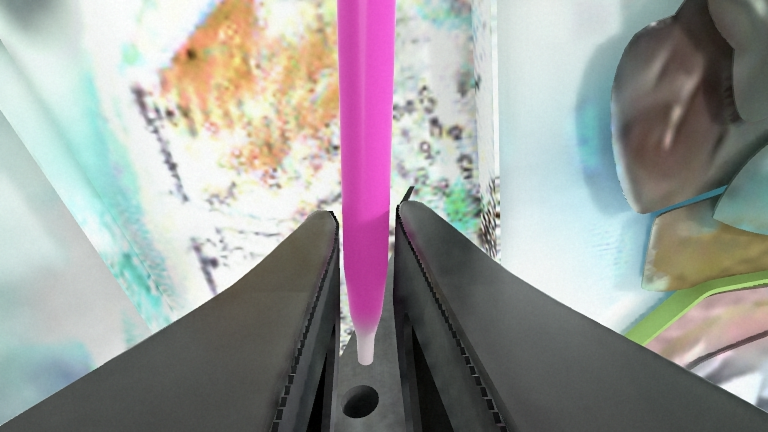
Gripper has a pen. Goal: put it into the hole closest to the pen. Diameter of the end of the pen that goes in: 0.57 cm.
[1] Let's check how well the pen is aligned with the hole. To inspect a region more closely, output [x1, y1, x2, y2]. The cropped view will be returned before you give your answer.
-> [250, 222, 460, 432]
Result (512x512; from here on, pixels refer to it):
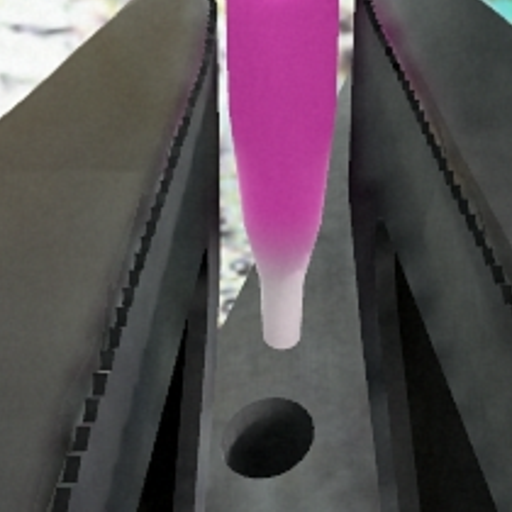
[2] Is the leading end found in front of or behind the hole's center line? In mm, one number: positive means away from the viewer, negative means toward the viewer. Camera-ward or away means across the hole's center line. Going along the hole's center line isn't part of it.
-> 6.0
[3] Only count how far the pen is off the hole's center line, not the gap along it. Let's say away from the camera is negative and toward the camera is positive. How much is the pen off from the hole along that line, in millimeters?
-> -6.0 mm
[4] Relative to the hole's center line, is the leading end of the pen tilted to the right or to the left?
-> Left
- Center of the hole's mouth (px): [267, 437]
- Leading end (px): [281, 334]
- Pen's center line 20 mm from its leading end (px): [282, 128]
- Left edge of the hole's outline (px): [221, 453]
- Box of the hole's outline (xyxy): [220, 397, 314, 479]
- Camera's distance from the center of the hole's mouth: 9.9 cm
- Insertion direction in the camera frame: [0.18, 0.82, 0.54]
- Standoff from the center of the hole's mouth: 3.1 mm
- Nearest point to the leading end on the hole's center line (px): [258, 409]
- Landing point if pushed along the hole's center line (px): [289, 362]
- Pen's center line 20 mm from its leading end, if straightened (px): [222, 133]
